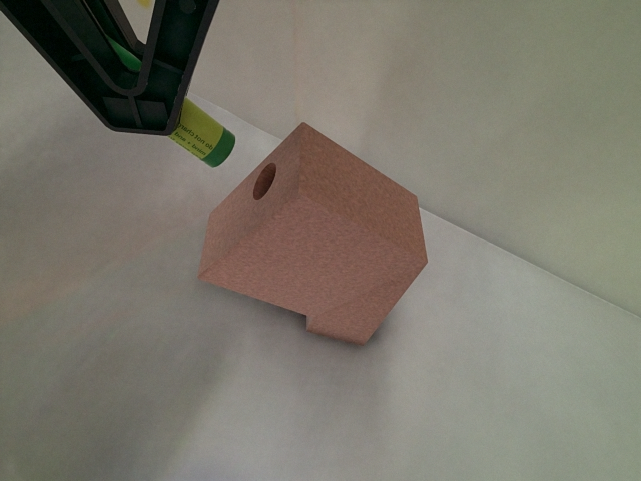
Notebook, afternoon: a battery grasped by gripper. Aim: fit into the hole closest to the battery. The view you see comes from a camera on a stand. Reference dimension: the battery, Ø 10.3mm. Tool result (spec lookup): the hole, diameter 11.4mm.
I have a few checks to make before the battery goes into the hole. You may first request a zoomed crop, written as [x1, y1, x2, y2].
[160, 80, 350, 270]
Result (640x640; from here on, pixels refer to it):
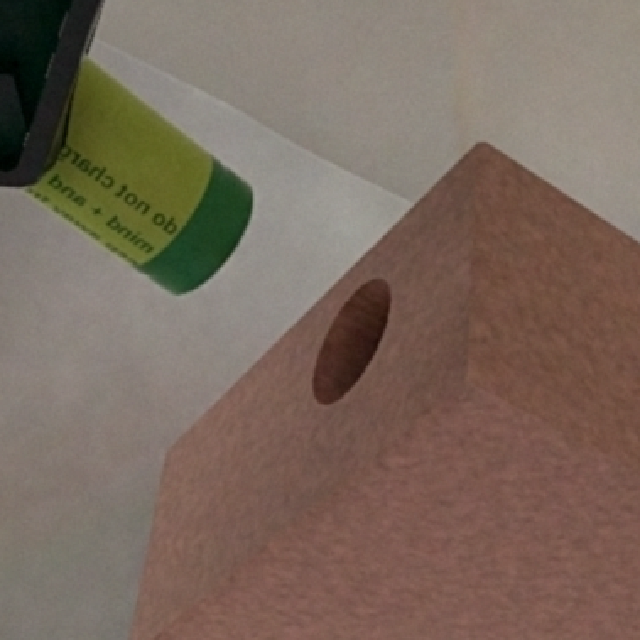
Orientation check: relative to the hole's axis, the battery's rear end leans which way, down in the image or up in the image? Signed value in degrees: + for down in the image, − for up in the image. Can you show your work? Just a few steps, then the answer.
Leading end at [224, 249]
10 mm back along its center line: [114, 168]
If it were straight, that would be at [101, 184]
The difference has a component of 19.5 px up in the image
At about 13.94 px/mm, that's 19.5 / 13.94 = 1.4 mm
Its rear end leans asin(1.4 / 10) = 8° that way, so its leading end points down in the image
=> -8
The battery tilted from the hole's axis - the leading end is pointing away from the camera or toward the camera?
Away
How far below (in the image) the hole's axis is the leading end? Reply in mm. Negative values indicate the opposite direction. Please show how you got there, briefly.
Leading end at [224, 249], hole at [350, 341]
Gap along the axis ≈ 12.7 mm
Pushed straight in, it lands at [362, 324]
Its miss has a component of 20.9 px up in the image
Scale that way ≈ 12.31 px/mm
Offset = 20.9 / 12.31 = 1.7 mm
=> -1.7
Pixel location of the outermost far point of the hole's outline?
[328, 329]
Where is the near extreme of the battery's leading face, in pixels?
[247, 262]
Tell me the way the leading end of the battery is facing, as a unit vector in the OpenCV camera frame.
[0.64, 0.45, 0.62]
